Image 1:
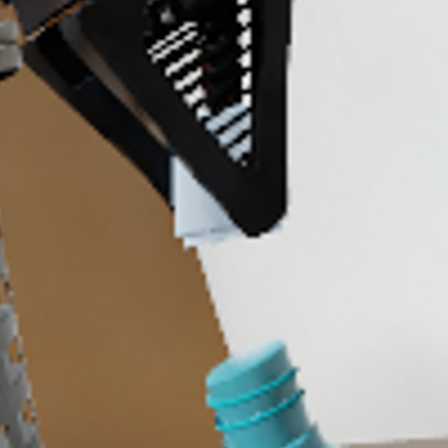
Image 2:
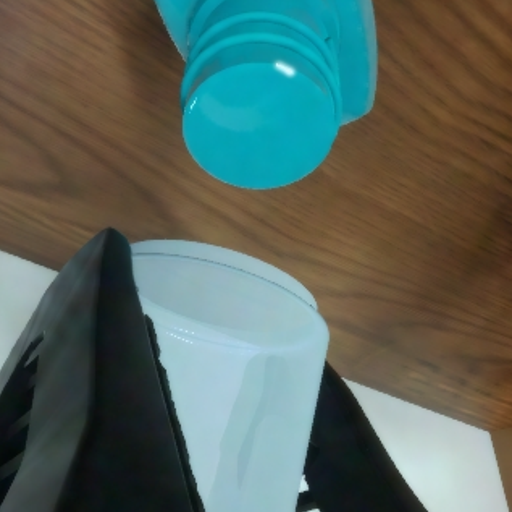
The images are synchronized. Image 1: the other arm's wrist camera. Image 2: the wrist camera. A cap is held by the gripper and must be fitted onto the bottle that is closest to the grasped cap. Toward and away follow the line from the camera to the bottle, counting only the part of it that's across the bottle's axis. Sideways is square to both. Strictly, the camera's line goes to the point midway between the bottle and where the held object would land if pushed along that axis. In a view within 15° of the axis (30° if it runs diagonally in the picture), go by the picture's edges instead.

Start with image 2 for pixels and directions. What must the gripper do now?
Tilt the cap's tail end 9 deg right and 12 deg closer to the camera, pivoting on its leading end. Move the cap 0.48 cm right and 0.45 cm closer to the camera. Then guide it straight on.
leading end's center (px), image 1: (232, 238)
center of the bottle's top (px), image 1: (244, 357)
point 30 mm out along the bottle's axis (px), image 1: (212, 248)
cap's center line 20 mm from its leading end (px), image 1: (229, 159)
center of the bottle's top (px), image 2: (257, 137)
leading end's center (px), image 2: (214, 292)
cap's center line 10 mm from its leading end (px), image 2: (197, 357)
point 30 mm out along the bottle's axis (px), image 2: (249, 279)
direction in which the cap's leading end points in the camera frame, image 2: [0.23, -0.90, 0.38]
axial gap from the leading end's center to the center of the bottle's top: 2.97 cm
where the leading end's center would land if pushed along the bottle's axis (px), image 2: (228, 155)
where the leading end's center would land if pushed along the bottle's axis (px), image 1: (263, 347)
